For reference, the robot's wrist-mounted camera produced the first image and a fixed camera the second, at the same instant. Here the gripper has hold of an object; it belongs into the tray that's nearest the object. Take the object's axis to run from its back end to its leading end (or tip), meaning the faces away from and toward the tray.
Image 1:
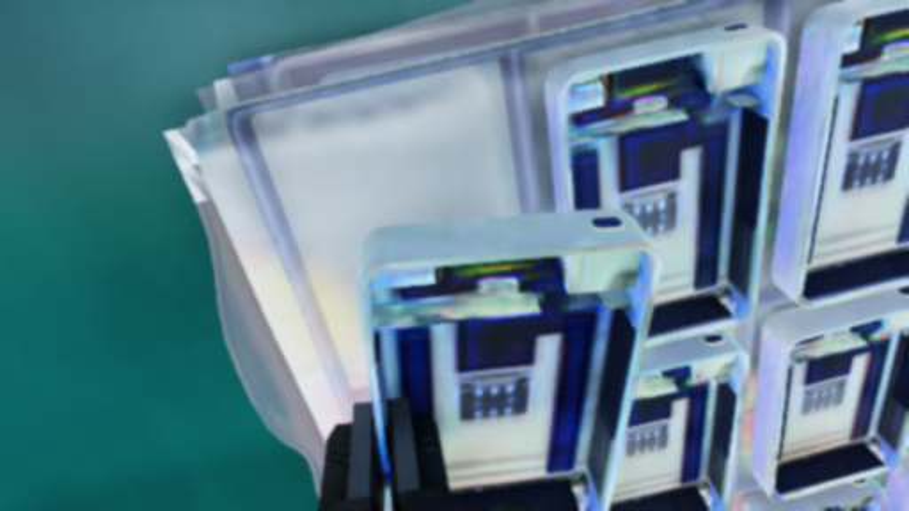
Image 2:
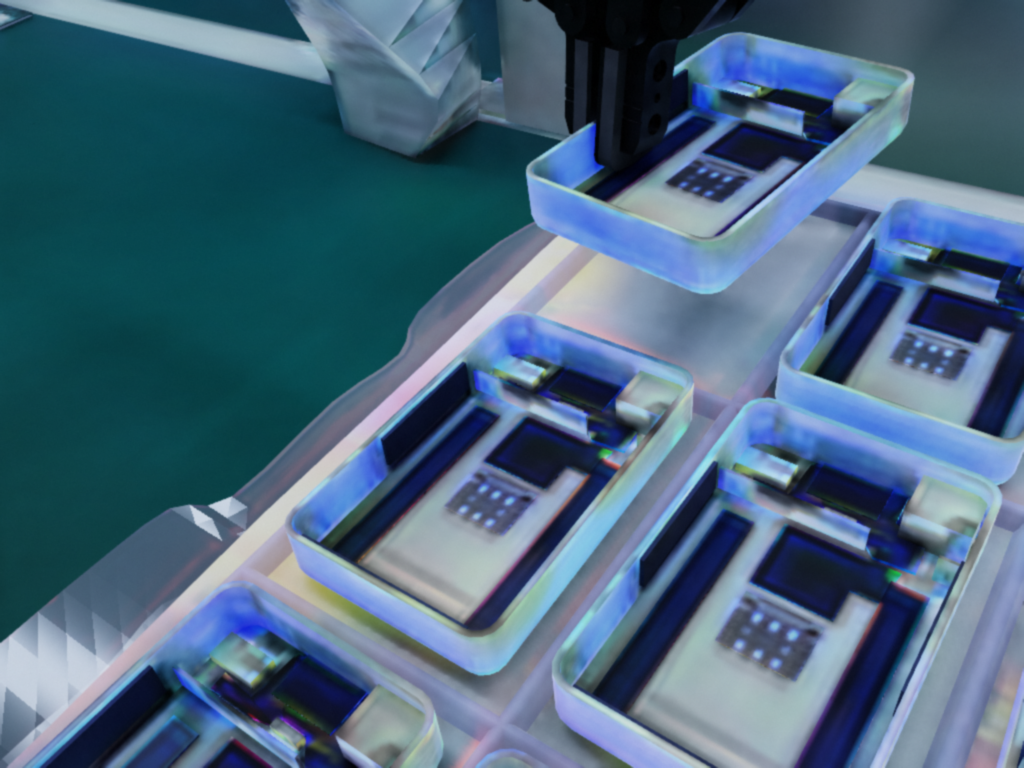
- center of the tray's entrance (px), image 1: (417, 254)
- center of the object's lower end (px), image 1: (493, 373)
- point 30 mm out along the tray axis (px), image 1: (426, 305)
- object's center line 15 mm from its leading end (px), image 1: (504, 413)
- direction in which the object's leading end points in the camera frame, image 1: [-0.13, -0.54, 0.83]
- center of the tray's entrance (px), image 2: (697, 263)
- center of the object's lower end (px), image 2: (722, 176)
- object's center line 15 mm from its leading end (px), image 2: (723, 132)
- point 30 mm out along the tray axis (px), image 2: (701, 189)
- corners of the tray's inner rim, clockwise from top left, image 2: (509, 320), (672, 163), (869, 211), (731, 400)
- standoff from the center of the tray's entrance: 47 mm
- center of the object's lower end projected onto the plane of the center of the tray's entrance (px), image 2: (713, 300)
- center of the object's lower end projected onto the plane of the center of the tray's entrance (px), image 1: (466, 284)

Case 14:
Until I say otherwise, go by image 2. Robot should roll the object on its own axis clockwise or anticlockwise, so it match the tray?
anticlockwise

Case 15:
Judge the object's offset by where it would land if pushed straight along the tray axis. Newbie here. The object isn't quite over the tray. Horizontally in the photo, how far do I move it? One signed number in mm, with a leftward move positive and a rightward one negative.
+6 mm

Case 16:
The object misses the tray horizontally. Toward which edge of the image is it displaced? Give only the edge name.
right

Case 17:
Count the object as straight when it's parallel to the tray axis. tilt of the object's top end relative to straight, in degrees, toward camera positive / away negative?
+2°

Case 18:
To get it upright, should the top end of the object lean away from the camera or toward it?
away

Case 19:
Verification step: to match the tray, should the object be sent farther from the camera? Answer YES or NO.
YES

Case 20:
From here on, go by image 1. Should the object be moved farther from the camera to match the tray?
No

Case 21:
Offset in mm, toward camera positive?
-17 mm
